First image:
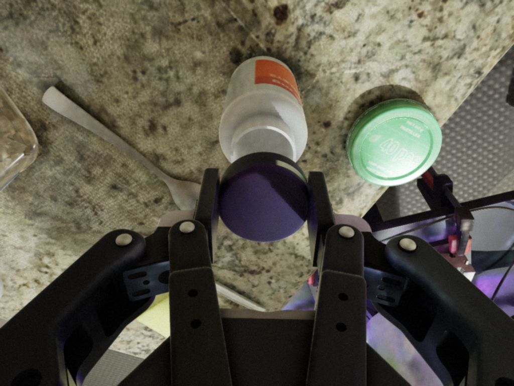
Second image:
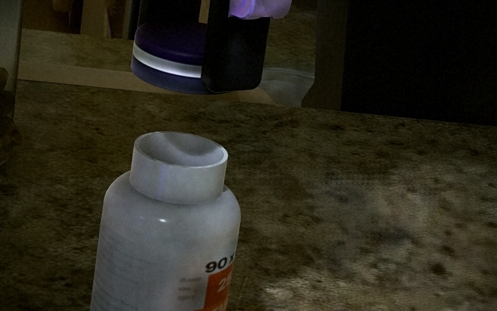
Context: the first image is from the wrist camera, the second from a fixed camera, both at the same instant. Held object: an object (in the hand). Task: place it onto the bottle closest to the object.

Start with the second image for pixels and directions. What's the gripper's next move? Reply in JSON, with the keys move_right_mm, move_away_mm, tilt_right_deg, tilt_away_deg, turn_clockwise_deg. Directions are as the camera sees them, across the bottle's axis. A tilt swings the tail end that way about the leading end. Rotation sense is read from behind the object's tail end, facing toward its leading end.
{"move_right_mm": 1.6, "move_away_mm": 1.2, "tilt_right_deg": 0, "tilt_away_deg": 0, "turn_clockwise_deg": 0}
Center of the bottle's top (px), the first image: (263, 156)
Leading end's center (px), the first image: (263, 190)
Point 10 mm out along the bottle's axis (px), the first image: (263, 165)
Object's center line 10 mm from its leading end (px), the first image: (263, 203)
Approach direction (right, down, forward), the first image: [0.01, -0.57, 0.82]
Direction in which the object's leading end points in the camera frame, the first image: [0.01, -0.57, 0.82]
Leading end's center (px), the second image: (187, 75)
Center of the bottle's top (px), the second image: (181, 149)
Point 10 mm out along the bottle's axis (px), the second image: (185, 123)
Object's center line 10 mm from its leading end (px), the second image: (191, 48)
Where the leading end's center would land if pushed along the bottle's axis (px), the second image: (176, 149)
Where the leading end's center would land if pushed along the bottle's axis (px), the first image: (263, 159)
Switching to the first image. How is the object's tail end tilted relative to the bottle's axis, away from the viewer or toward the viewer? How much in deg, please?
0 degrees
